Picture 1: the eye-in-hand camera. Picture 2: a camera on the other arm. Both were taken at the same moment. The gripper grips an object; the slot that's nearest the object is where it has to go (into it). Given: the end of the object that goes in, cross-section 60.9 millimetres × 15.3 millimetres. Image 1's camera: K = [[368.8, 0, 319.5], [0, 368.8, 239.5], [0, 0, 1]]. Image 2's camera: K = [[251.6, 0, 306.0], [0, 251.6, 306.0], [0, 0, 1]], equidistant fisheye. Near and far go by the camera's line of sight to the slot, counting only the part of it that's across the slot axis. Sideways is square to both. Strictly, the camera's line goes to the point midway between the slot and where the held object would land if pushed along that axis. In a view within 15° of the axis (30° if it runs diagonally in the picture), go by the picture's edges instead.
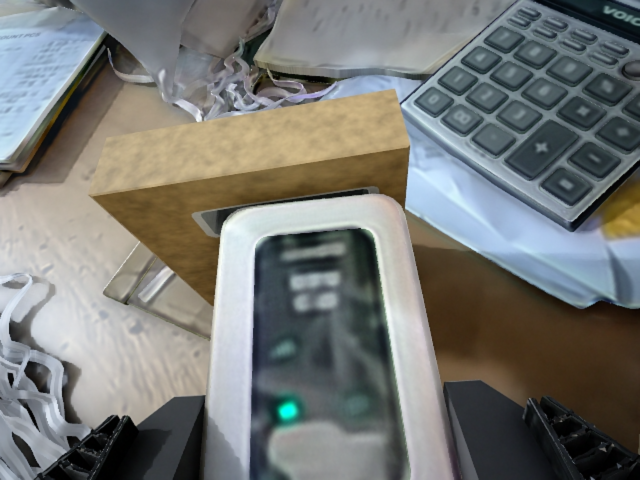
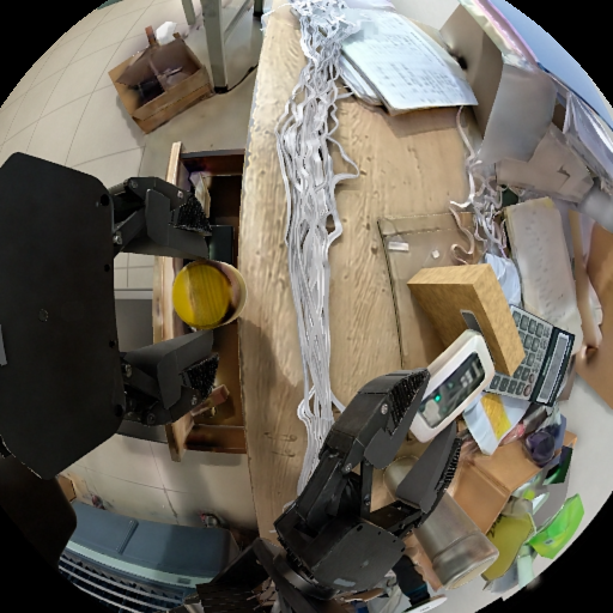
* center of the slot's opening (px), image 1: [287, 213]
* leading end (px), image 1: [311, 208]
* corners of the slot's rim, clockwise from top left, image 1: [198, 212], [370, 187], [371, 214], [216, 236]
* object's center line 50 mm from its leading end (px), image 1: [320, 355]
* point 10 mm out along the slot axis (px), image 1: [288, 236]
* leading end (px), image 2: [485, 350]
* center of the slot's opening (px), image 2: [479, 338]
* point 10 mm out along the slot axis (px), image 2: [473, 346]
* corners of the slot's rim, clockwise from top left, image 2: [460, 311], [473, 313], [495, 363], [483, 359]
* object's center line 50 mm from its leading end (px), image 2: [448, 388]
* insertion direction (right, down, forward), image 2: [0.77, -0.64, 0.05]
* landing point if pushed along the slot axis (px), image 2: [487, 347]
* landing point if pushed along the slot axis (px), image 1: [311, 199]
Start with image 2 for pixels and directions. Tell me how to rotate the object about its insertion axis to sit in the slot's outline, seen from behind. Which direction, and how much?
Counterclockwise, 2 degrees
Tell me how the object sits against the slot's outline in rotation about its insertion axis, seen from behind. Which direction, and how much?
Clockwise, 2 degrees
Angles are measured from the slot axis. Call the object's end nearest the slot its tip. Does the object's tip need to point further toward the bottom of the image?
No
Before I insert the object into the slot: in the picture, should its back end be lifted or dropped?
Dropped
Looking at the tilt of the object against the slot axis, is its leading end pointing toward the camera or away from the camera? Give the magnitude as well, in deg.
toward, 1 degree
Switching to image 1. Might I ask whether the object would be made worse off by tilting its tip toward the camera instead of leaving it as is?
Yes
